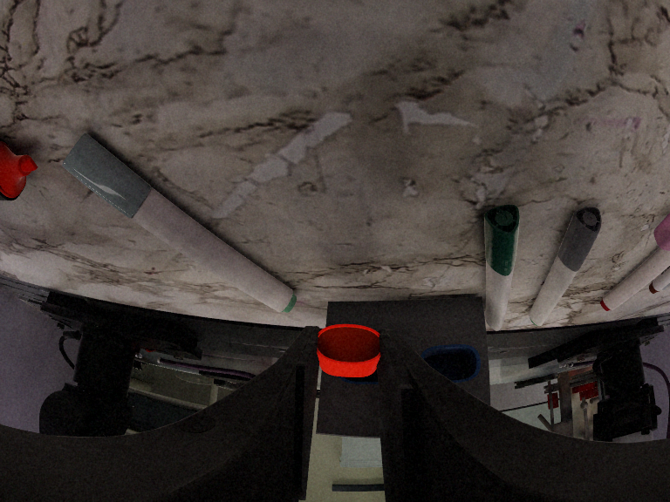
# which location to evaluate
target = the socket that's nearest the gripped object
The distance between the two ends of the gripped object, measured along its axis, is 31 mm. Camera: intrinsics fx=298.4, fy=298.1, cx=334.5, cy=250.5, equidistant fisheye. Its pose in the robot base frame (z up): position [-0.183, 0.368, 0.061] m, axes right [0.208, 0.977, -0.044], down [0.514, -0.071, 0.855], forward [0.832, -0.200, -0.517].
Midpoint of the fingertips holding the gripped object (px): (350,325)
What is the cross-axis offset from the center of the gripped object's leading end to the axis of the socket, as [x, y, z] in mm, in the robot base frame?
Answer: [0.0, 6.2, 0.1]
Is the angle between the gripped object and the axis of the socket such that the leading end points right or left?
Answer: Left
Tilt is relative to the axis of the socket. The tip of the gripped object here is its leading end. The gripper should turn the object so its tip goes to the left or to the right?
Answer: So the tip goes to the right.
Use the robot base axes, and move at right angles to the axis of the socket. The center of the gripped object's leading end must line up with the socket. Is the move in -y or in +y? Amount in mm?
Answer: 6.2 mm +y
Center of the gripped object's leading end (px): (348,359)
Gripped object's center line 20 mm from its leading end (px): (349,350)
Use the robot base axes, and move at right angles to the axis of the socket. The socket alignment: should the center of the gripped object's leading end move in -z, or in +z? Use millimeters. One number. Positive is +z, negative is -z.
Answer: 0.1
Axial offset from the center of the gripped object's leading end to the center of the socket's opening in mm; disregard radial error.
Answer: Hard to tell from nearly end-on: roughly 12 to 28 mm. A look from the side would settle it.
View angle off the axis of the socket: 11 deg
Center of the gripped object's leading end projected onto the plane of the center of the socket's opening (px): (353,365)
